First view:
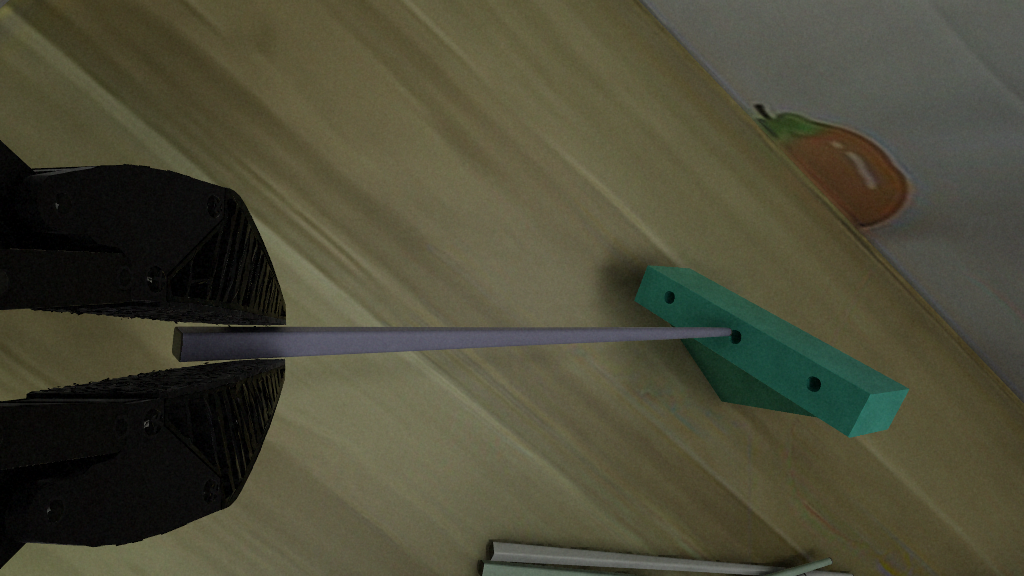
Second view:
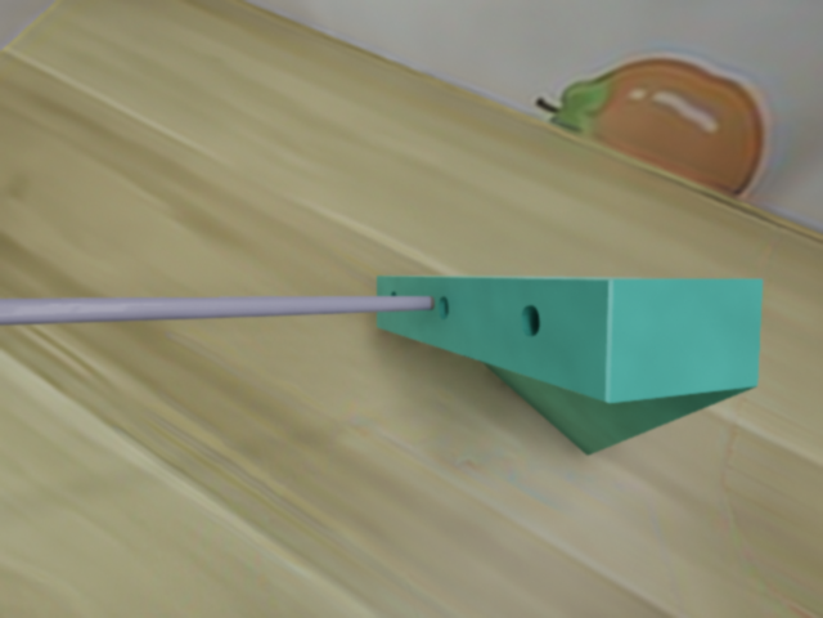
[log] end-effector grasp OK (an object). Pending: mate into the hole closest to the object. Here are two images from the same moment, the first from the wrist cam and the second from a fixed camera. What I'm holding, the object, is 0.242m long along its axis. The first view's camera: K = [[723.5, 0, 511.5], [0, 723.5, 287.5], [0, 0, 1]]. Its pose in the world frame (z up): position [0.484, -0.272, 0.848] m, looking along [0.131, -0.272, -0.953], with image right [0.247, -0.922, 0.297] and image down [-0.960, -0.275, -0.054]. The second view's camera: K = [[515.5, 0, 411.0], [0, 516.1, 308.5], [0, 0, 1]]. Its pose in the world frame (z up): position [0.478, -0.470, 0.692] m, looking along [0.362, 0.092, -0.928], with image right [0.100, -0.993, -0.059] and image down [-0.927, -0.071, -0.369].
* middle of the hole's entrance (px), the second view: [443, 308]
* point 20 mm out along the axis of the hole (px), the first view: [709, 337]
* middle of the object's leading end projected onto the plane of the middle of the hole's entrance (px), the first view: [731, 331]
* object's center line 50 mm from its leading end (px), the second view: [249, 306]
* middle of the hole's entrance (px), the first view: [735, 337]
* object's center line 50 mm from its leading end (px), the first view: [661, 333]
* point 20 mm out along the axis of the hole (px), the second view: [375, 309]
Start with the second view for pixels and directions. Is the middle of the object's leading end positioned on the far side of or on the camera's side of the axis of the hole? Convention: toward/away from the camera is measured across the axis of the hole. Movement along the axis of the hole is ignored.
far side
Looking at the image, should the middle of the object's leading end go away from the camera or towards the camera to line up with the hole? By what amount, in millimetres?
towards, 2.6 mm
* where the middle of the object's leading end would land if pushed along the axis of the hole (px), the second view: [439, 302]
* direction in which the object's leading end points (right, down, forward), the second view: [0.93, -0.02, 0.37]
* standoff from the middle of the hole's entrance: 2.3 mm
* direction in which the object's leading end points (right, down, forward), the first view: [0.76, 0.03, 0.64]
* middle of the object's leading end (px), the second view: [432, 303]
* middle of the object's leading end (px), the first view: [728, 331]
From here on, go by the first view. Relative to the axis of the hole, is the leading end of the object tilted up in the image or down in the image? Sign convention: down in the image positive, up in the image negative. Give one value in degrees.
0
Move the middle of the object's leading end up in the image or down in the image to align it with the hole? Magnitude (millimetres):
down, 2.5 mm
